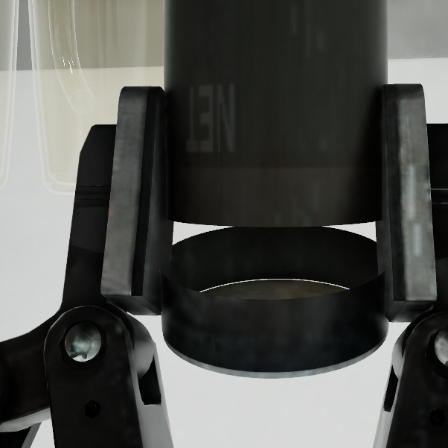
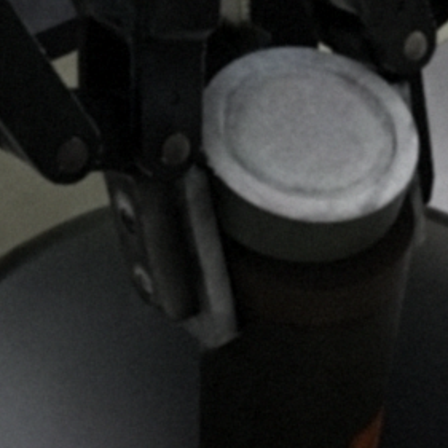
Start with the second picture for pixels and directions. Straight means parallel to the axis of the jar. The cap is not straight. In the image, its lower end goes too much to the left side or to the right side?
left
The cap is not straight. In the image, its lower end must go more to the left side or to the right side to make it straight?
right
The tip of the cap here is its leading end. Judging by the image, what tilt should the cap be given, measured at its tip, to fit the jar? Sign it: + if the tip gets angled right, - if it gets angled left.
7°
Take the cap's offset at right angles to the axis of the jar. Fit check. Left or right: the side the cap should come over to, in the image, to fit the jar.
Right
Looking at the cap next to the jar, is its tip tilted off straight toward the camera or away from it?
Its tip is tilted off away from the camera.
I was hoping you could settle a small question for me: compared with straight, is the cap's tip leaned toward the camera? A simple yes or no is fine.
No
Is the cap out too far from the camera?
Yes
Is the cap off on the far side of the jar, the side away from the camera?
Yes
